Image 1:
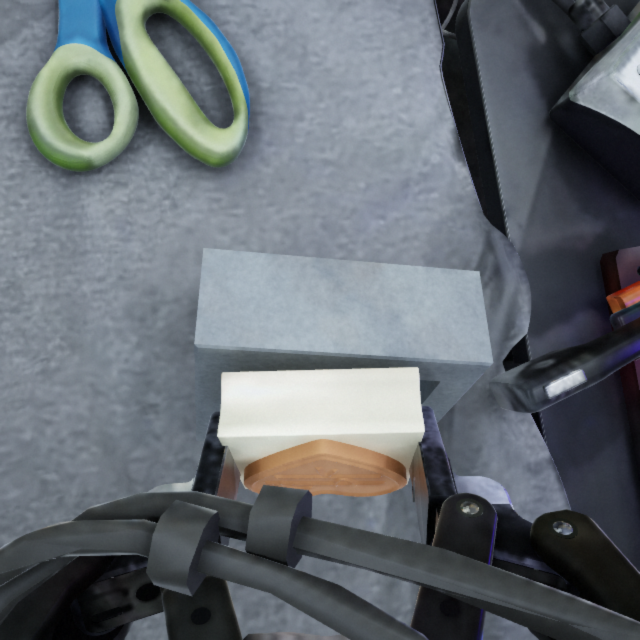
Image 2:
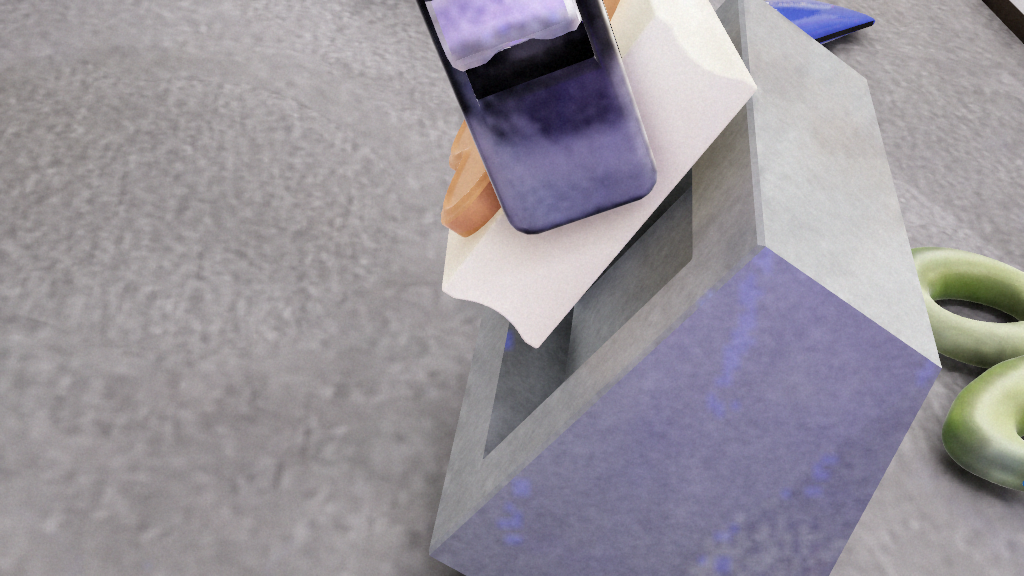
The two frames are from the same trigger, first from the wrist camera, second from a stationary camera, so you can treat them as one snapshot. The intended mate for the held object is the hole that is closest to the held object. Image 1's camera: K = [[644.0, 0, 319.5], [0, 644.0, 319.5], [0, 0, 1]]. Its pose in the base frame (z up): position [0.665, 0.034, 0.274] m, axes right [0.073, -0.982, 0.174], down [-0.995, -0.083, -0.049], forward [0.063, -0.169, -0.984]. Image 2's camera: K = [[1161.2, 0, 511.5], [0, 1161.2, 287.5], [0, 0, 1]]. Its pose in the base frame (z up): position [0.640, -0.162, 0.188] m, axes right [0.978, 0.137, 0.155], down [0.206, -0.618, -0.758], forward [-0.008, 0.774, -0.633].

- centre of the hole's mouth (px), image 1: (336, 408)
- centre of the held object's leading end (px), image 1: (322, 405)
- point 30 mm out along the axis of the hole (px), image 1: (338, 503)
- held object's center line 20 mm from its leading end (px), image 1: (323, 472)
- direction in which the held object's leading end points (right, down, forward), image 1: [-0.01, -0.87, 0.48]
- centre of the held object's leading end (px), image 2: (626, 159)
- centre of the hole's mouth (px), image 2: (590, 265)
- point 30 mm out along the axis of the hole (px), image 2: (440, 167)
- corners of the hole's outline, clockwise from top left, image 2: (692, 82), (692, 259), (482, 460), (519, 269)
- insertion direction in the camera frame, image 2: [0.82, 0.51, 0.27]
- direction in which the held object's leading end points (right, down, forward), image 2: [0.81, 0.51, 0.27]
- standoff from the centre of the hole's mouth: 0.54 cm
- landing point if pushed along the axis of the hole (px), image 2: (652, 177)
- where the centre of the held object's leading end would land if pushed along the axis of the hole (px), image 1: (322, 388)
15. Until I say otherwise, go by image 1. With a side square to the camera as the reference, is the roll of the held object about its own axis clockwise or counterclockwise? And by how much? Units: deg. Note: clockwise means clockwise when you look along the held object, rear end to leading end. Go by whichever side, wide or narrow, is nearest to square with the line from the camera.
counterclockwise, 1°
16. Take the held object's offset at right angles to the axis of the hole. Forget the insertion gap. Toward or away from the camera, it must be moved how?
Away from the camera
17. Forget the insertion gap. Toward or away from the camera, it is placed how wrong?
Too much toward the camera
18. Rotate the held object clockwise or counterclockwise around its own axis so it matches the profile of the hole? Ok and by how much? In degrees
clockwise, 11°
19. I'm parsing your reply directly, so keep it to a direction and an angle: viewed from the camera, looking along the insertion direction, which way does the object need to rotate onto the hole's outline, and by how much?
clockwise 11°
